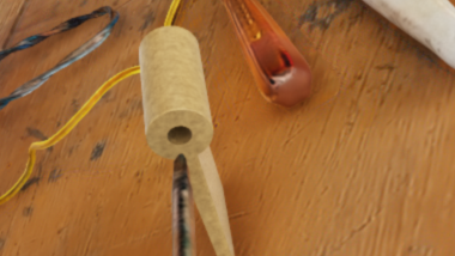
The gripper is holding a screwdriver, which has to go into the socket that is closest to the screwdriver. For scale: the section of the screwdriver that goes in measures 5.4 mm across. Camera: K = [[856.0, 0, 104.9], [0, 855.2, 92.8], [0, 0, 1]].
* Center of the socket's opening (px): (179, 135)
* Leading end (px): (181, 154)
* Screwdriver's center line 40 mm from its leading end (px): (184, 250)
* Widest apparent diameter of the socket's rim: 25 px
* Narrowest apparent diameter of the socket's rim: 19 px
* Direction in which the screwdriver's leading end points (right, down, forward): [0.06, -0.49, 0.87]
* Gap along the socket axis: 8 mm
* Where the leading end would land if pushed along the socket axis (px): (178, 135)
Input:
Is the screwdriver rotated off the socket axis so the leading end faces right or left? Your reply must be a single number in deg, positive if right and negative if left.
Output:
3
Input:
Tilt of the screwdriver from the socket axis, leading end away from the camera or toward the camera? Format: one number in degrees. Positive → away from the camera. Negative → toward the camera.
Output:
10
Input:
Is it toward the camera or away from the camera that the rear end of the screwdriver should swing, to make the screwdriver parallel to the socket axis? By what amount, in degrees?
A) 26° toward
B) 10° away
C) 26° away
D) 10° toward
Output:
B
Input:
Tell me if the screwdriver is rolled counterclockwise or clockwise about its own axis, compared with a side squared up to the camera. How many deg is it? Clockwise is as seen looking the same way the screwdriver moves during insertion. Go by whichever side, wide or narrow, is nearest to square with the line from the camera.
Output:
Counterclockwise, 14°
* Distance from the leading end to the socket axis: 0 mm
